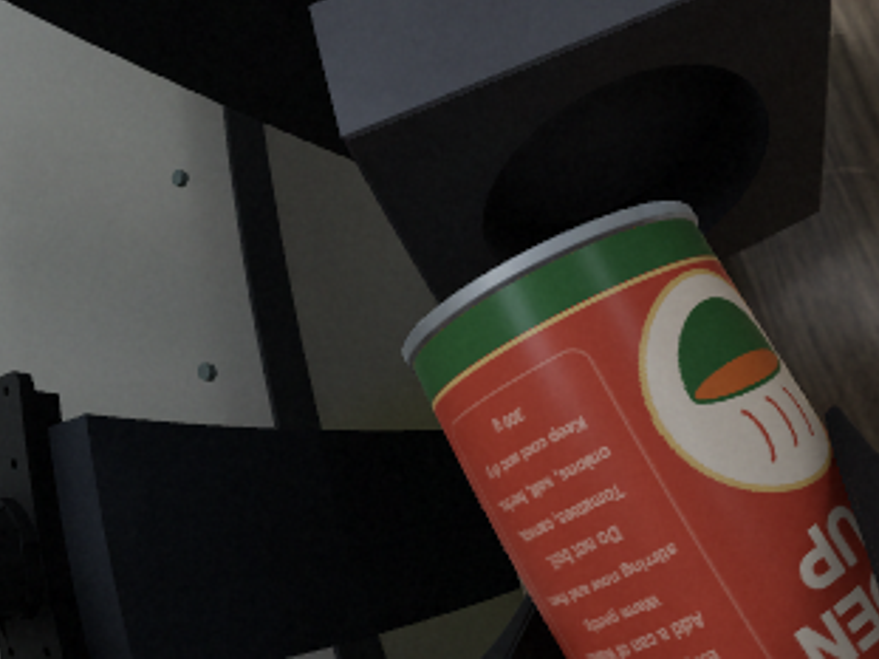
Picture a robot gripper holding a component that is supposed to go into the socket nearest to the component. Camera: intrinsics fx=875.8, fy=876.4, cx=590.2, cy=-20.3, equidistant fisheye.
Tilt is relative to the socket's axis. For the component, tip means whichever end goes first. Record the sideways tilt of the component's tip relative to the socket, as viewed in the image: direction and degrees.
Left, 2°
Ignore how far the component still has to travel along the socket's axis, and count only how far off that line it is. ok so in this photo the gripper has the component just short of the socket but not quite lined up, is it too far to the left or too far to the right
too far to the left
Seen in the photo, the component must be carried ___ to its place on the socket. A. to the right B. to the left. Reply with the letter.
A
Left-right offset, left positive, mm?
25 mm
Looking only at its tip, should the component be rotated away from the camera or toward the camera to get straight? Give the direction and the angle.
Away from the camera, 18°
